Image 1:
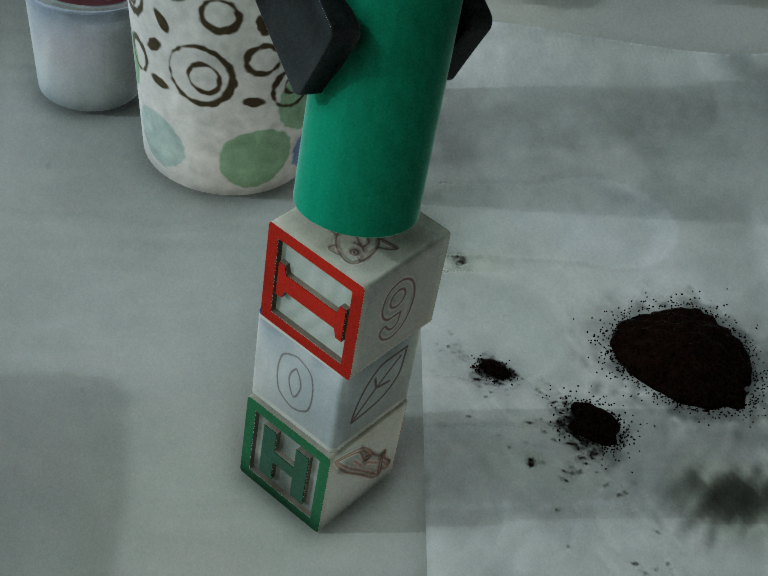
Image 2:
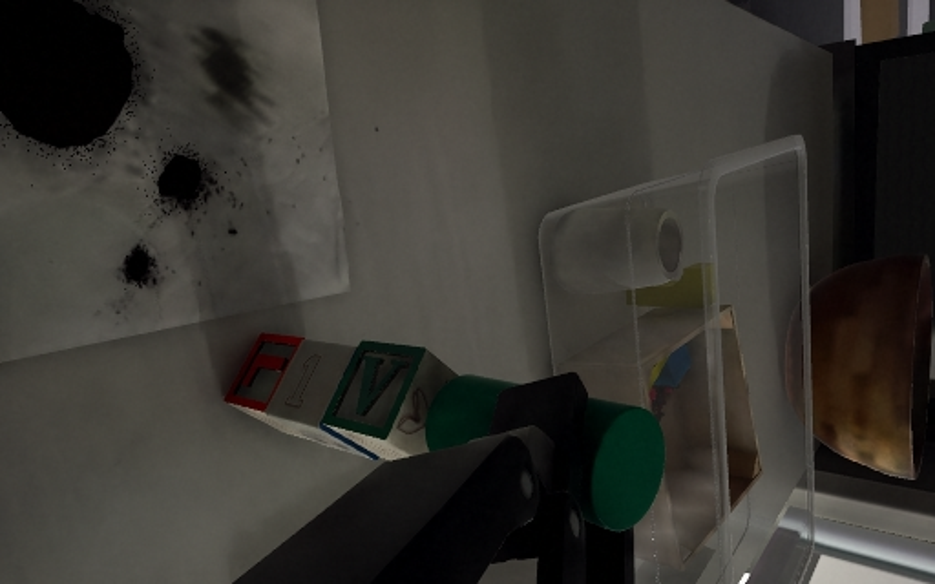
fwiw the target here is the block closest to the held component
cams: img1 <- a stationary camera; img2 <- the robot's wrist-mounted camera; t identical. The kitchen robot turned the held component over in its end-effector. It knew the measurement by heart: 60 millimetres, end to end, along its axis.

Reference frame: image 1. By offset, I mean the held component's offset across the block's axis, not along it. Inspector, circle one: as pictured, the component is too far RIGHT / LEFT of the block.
Left
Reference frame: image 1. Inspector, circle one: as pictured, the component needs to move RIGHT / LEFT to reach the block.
Right
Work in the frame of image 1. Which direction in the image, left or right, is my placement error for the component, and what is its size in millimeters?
Left, 1.8 mm
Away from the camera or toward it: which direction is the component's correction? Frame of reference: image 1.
Away from the camera.
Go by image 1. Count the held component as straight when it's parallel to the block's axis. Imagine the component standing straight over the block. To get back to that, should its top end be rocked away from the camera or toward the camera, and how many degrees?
Toward the camera, 10.2 degrees.
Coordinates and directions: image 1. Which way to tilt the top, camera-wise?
Toward the camera.
